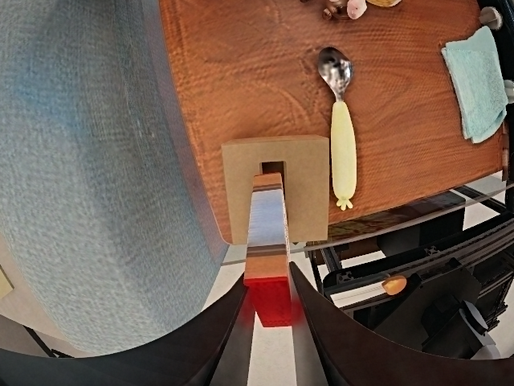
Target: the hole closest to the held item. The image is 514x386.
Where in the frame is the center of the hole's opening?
(274, 196)
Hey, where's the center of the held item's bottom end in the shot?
(272, 203)
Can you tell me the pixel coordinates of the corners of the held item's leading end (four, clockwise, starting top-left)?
(253, 174), (280, 171), (288, 227), (265, 229)
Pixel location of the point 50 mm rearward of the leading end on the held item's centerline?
(273, 264)
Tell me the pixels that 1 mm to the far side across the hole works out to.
1.3
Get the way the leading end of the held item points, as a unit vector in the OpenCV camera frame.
[0.04, -0.59, 0.81]
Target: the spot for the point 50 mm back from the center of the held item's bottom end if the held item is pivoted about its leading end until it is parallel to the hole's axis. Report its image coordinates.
(273, 240)
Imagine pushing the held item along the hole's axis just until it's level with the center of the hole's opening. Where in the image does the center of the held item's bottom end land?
(272, 198)
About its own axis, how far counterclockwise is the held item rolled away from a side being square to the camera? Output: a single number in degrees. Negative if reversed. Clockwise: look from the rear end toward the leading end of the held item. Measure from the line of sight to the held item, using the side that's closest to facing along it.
7
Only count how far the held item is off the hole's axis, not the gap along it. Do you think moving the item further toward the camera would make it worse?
No
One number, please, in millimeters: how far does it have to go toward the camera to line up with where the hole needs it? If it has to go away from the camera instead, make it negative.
+2 mm
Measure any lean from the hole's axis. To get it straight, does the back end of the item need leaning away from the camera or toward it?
Toward the camera
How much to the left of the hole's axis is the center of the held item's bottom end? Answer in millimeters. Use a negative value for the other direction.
2
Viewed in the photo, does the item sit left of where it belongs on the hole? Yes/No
Yes
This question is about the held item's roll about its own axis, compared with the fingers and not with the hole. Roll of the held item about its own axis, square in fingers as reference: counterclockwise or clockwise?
Counterclockwise
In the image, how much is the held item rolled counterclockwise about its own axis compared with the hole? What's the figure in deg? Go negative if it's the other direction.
5
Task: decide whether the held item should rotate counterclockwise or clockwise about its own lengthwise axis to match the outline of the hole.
Clockwise
